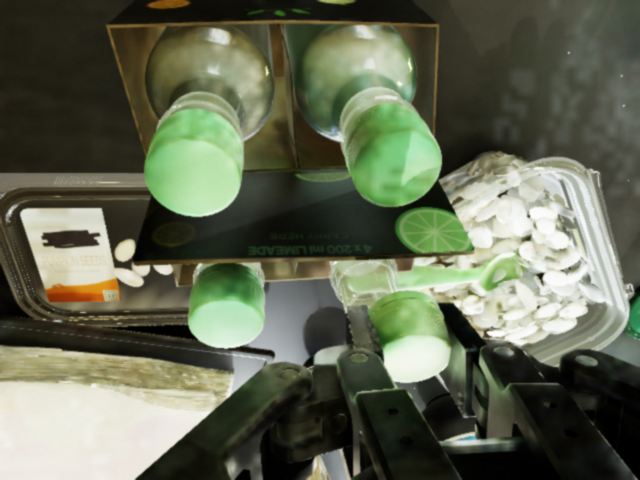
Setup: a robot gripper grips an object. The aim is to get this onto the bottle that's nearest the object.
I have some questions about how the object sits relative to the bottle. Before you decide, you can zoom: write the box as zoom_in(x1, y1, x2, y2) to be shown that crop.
zoom_in(330, 250, 510, 430)
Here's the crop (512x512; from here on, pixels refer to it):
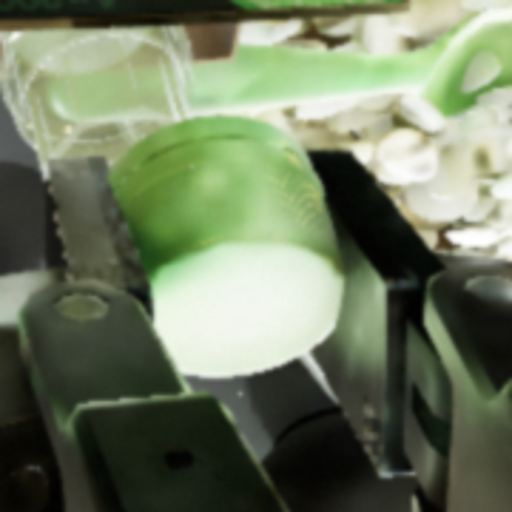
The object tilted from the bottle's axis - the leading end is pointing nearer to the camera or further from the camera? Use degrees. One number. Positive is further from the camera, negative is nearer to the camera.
0
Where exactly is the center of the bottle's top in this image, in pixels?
(123, 169)
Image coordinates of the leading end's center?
(206, 190)
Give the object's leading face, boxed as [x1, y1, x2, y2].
[101, 114, 311, 259]
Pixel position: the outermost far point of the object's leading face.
(225, 256)
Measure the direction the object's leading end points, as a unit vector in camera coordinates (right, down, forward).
[-0.05, -0.62, 0.79]
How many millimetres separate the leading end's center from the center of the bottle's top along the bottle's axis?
7 mm
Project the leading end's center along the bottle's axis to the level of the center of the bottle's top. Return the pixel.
(193, 151)
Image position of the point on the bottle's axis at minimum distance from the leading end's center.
(134, 208)
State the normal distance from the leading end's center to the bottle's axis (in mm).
9 mm
